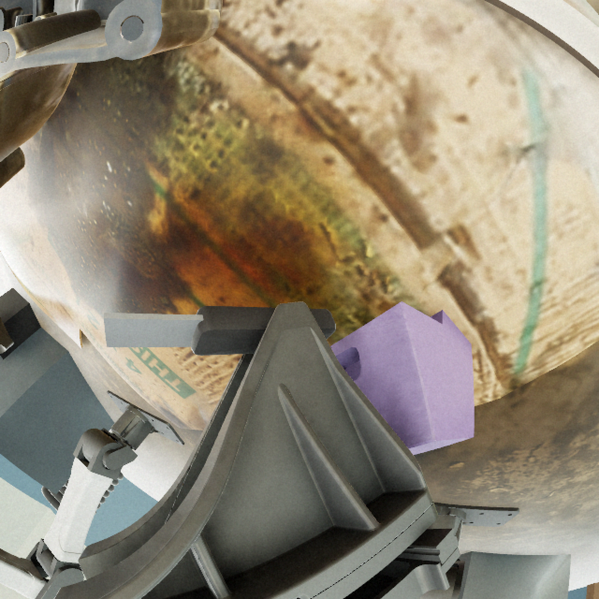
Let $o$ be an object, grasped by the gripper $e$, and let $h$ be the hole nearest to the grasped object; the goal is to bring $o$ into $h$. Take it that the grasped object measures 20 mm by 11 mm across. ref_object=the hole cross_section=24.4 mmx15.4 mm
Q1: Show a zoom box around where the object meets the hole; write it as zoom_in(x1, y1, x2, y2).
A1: zoom_in(210, 210, 460, 460)
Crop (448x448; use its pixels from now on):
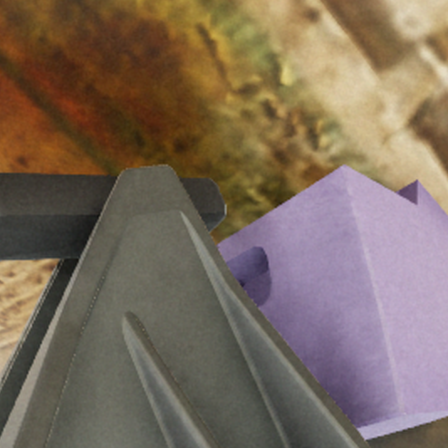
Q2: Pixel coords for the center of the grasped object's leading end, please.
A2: [206, 215]
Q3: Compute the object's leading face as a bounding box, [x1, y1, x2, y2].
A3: [184, 183, 231, 246]
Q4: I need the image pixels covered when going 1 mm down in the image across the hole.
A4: 4.0
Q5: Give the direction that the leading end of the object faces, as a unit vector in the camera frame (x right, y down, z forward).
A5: [0.84, 0.04, 0.55]
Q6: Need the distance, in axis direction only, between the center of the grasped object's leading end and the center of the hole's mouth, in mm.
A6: 12.6 mm
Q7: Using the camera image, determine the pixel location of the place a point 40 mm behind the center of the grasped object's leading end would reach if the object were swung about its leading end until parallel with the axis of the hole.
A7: [56, 162]
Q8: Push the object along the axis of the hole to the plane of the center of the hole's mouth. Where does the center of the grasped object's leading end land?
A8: [243, 228]
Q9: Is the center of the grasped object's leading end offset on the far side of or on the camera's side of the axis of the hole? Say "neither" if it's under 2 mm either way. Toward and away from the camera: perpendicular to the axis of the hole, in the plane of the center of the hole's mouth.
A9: Far side
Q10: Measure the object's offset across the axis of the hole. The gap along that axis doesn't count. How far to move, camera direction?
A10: 2.8 mm toward the camera.
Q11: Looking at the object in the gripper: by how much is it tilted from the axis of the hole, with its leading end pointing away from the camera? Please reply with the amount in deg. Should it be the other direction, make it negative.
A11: 2
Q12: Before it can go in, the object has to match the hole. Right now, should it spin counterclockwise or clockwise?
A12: clockwise
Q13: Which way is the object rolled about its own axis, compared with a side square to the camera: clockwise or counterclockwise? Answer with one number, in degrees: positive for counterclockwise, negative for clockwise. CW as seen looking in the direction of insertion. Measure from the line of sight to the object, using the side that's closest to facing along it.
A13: 30
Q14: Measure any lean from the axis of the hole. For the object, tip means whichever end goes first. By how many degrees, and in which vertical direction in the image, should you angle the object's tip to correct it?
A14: 16° down
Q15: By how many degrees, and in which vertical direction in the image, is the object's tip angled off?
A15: 16° up
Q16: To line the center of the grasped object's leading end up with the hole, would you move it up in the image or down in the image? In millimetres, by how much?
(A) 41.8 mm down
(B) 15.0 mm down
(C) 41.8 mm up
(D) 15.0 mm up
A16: B
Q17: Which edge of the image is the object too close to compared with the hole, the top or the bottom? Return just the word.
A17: top
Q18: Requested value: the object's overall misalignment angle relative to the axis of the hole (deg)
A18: 17°
